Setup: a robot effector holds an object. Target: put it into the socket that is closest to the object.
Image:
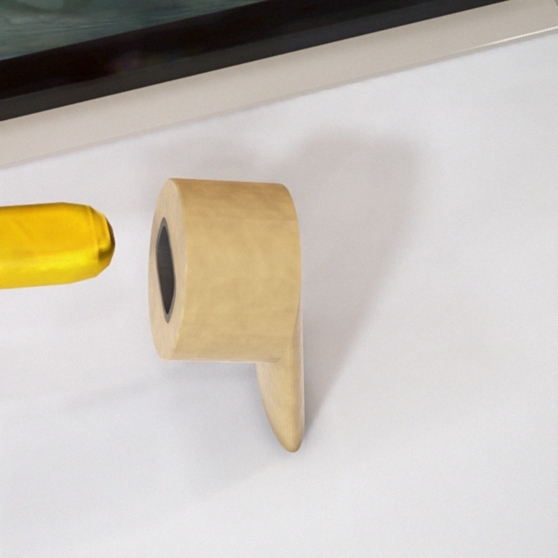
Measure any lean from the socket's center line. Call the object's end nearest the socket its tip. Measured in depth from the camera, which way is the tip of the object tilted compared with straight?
Toward the camera
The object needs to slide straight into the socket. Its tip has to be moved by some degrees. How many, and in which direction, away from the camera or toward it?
3.3 degrees, away from the camera.
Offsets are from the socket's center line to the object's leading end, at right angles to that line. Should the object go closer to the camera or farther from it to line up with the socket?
Farther
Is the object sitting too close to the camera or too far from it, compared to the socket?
Too close
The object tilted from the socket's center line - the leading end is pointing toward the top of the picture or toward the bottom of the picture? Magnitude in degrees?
up, 7.0°
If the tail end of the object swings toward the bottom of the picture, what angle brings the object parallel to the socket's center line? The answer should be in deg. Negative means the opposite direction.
-7.0
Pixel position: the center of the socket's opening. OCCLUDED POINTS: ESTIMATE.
(165, 269)
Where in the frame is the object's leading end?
(113, 238)
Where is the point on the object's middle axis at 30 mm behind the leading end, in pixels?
(18, 246)
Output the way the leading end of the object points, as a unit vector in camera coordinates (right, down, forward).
[0.97, -0.09, 0.22]
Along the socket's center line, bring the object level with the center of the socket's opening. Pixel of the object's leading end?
(169, 240)
